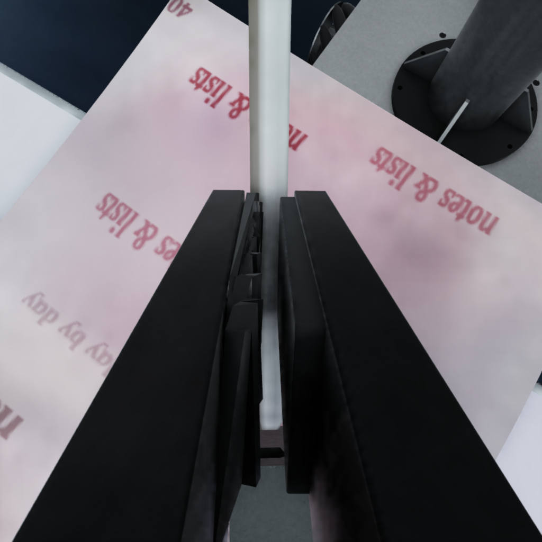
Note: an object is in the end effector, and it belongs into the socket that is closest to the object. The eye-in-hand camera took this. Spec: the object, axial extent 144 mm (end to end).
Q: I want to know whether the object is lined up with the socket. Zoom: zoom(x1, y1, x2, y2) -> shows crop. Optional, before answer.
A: zoom(190, 320, 400, 530)
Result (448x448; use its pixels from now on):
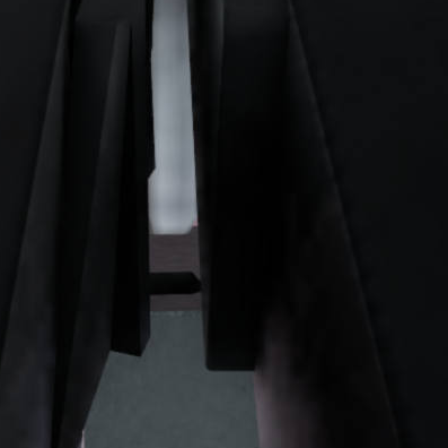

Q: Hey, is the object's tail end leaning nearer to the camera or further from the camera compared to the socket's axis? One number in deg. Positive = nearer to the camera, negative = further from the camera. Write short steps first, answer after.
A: If it were straight, the object would be seen about 64° from end-on
It's seen about 61° from end-on
Its tail end leans 64 - 61 = 3° nearer to the camera, so its leading end points further from the camera
Answer: 3

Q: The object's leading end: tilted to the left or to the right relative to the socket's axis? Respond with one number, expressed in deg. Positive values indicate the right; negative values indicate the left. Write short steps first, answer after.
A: Leading end at (165, 226)
20 mm back along its center line: (166, 54)
If it were straight, that would be at (163, 51)
The difference has a component of 2.7 px to the right
At about 9.03 px/mm, that's 2.7 / 9.03 = 0.3 mm
Its tail end leans asin(0.3 / 20) = 1° that way, so its leading end points to the left
Answer: -1

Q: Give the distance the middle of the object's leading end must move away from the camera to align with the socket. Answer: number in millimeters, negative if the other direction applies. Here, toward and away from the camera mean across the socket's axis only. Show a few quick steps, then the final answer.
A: Leading end at (165, 226), socket at (160, 283)
Gap along the axis ≈ 6.4 mm
Pushed straight in, it lands at (166, 282)
Its miss has a component of 1.1 px further from the camera
Scale that way ≈ 4.75 px/mm
Offset = 1.1 / 4.75 = 0.2 mm
Answer: -0.2
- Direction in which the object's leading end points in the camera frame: [-0.01, 0.99, 0.11]
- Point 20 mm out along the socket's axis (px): (158, 108)
